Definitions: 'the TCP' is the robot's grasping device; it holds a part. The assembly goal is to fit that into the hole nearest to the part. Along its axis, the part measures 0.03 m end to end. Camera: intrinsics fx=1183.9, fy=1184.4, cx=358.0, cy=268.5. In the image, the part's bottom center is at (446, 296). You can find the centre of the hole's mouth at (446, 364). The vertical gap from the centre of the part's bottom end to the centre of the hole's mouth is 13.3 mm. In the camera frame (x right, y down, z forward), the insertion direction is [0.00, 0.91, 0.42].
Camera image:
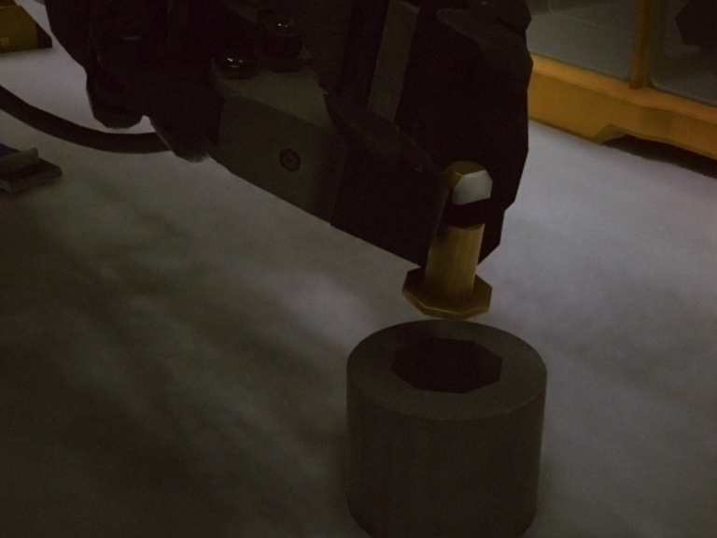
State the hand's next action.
Tilt the part's upper end 6.4 degrees left and 6.5 degrees farther from the camera, pivoting on its bottom. Move the part 5 mm closer to the camera. Then guide it straight in.

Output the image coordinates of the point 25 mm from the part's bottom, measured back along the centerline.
(465, 189)

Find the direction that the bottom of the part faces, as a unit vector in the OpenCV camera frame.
[-0.11, 0.85, 0.52]

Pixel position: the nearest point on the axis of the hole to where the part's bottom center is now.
(448, 306)

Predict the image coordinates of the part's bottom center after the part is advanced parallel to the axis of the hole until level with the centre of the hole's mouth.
(444, 352)
